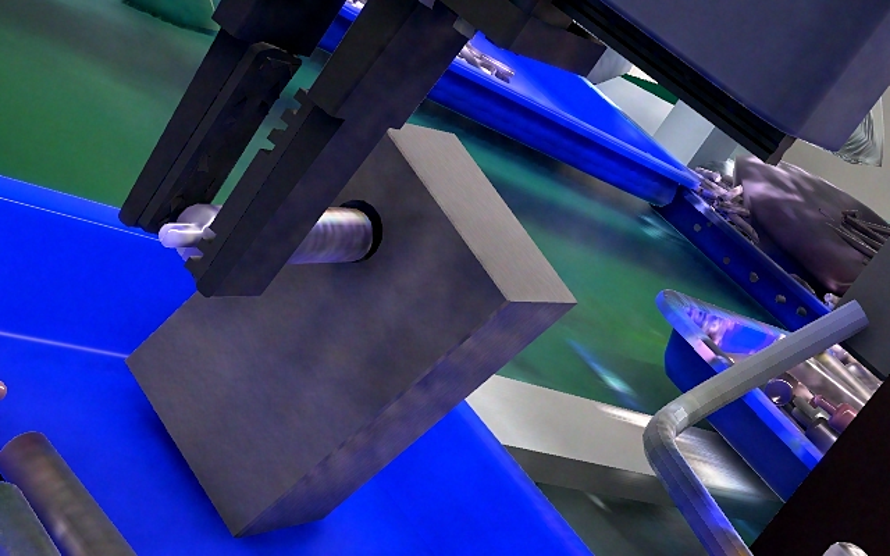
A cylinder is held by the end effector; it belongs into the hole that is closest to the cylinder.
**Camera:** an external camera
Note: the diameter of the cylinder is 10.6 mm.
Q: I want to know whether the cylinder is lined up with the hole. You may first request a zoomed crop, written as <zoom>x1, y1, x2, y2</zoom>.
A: <zoom>260, 150, 410, 300</zoom>
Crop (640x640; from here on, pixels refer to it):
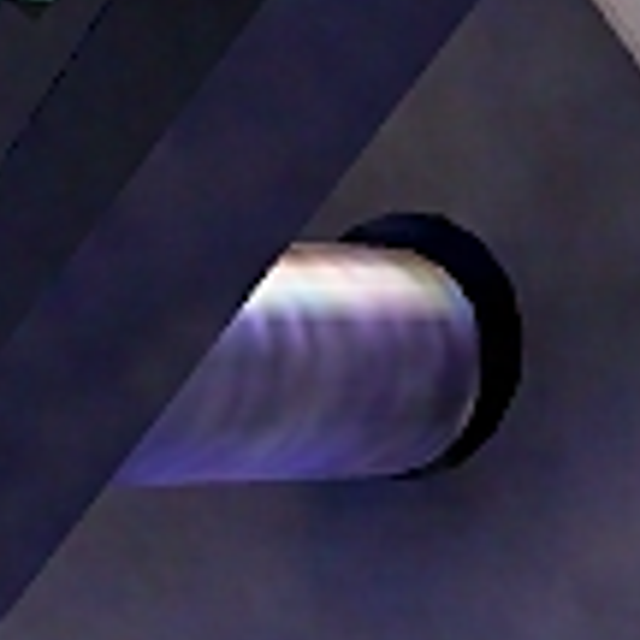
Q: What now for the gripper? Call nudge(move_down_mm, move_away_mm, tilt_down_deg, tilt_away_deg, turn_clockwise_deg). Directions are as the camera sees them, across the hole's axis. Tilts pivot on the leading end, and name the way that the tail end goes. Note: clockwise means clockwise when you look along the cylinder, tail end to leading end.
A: nudge(-0.8, 0.1, -3, 3, 0)
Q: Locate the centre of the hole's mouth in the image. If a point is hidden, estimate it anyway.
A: [405, 346]
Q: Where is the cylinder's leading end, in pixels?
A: [388, 360]
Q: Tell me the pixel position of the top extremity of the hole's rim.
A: [417, 210]
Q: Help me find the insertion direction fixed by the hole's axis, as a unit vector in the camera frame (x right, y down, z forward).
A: [0.45, 0.02, 0.89]
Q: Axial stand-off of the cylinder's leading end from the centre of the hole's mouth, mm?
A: 1.5 mm
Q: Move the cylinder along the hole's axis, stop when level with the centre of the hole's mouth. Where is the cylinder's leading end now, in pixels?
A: [404, 362]
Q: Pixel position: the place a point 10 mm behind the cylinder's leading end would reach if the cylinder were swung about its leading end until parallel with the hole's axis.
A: [278, 350]
